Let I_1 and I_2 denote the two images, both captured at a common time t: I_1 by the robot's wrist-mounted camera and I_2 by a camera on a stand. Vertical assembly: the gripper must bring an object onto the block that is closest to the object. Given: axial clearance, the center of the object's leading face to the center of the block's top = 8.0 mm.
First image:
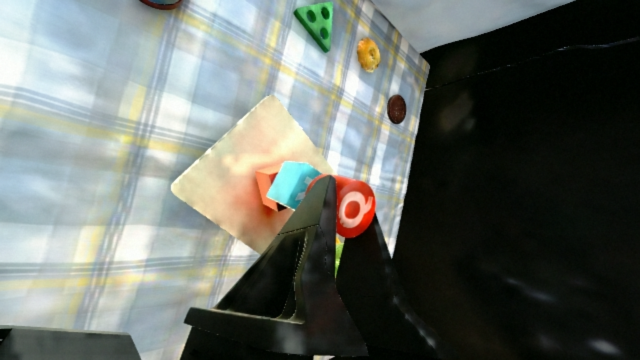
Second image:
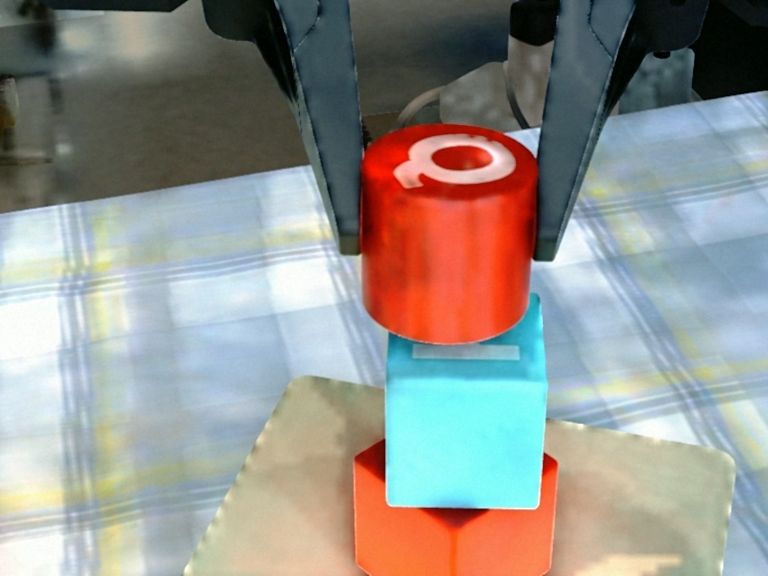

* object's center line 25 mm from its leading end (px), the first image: (351,208)
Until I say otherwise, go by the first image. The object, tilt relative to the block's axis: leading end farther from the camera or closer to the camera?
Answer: farther
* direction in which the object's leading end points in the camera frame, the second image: [-0.01, 0.85, 0.52]
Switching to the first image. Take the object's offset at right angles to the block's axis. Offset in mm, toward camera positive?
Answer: -4.0 mm
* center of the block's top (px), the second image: (465,334)
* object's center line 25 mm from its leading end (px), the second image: (449,177)
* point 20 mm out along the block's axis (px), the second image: (468,244)
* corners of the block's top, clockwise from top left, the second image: (389,288), (540,290), (549,385), (384,383)
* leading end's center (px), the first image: (324,197)
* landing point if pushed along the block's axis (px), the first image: (317,195)
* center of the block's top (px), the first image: (312,193)
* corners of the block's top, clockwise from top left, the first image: (306,161), (337,183), (318,222), (284,205)
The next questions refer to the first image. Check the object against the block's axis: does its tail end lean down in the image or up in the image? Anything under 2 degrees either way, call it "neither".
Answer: down
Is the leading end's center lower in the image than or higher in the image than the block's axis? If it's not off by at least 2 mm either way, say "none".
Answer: none
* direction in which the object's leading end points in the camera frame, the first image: [-0.55, -0.16, 0.82]
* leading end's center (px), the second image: (444,299)
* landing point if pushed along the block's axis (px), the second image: (444,335)
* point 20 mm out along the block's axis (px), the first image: (332,198)
